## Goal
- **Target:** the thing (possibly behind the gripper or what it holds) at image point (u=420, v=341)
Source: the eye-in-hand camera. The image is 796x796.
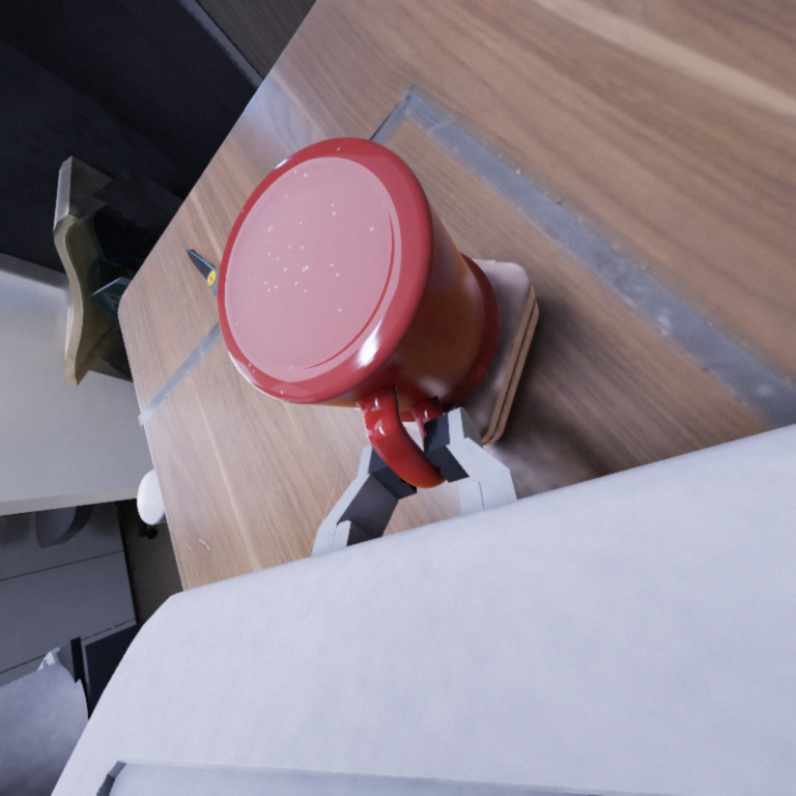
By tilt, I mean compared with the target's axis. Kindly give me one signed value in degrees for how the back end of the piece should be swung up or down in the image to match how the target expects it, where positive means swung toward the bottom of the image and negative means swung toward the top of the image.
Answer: -3°

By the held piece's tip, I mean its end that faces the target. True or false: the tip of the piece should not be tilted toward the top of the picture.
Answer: True

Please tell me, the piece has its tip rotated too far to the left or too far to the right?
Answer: Too far to the left.
